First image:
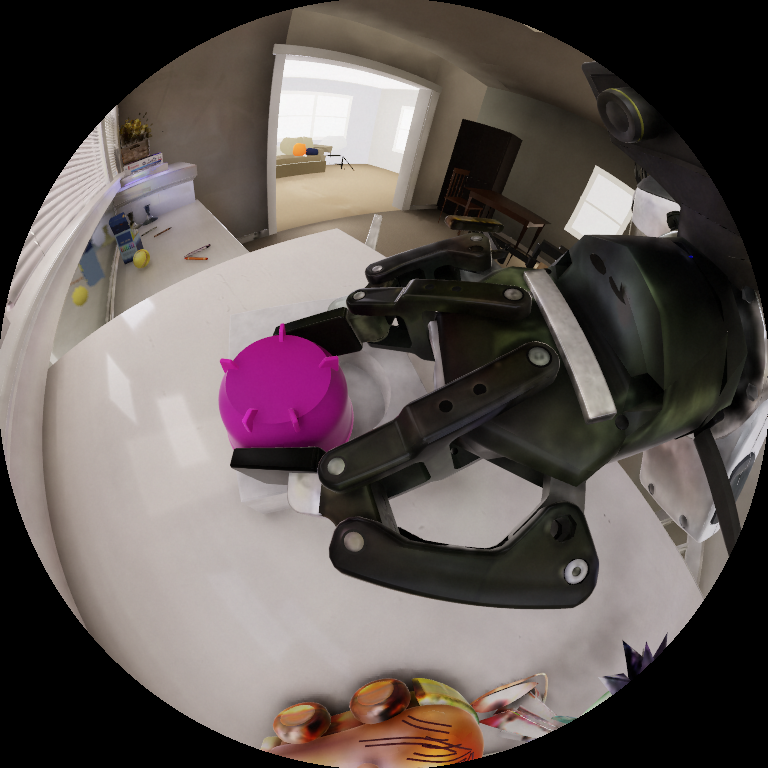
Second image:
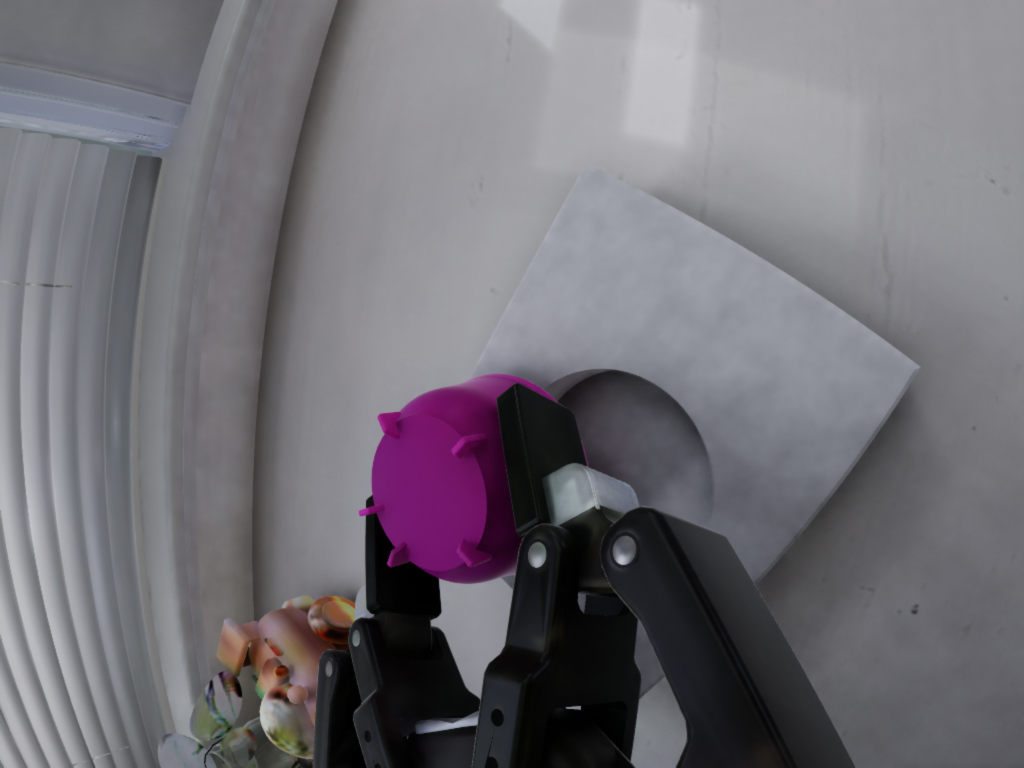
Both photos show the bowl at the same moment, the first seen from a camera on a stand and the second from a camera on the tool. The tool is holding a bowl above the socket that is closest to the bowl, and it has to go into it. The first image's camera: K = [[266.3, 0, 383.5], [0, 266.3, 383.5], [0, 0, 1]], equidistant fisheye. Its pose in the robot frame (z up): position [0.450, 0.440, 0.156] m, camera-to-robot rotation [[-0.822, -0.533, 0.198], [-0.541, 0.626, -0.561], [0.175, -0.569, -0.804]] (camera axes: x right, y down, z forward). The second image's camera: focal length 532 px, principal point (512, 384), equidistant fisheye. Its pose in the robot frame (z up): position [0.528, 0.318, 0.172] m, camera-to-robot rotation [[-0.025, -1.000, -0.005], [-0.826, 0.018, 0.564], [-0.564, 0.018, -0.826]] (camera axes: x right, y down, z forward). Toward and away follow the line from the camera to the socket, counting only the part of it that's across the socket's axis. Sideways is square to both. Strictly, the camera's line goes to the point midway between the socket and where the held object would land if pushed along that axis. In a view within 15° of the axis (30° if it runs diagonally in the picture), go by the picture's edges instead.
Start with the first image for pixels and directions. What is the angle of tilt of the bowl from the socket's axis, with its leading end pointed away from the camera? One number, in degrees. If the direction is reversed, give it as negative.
0
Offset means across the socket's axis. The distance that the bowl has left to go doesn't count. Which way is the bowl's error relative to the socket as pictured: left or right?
Left
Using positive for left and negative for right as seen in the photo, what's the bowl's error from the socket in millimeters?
+22.2 mm
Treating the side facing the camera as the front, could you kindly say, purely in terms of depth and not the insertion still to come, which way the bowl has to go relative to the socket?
Toward the back
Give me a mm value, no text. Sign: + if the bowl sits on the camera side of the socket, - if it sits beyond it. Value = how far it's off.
18.7
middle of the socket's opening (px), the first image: (330, 386)
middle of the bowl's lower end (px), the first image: (288, 415)
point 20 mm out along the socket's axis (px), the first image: (331, 362)
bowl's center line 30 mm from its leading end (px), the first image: (277, 376)
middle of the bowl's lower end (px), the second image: (498, 476)
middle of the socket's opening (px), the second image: (599, 484)
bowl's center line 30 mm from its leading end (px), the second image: (427, 493)
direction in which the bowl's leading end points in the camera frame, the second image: [0.57, -0.01, 0.82]
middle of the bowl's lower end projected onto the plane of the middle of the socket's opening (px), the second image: (512, 472)
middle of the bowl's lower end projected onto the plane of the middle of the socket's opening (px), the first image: (290, 423)
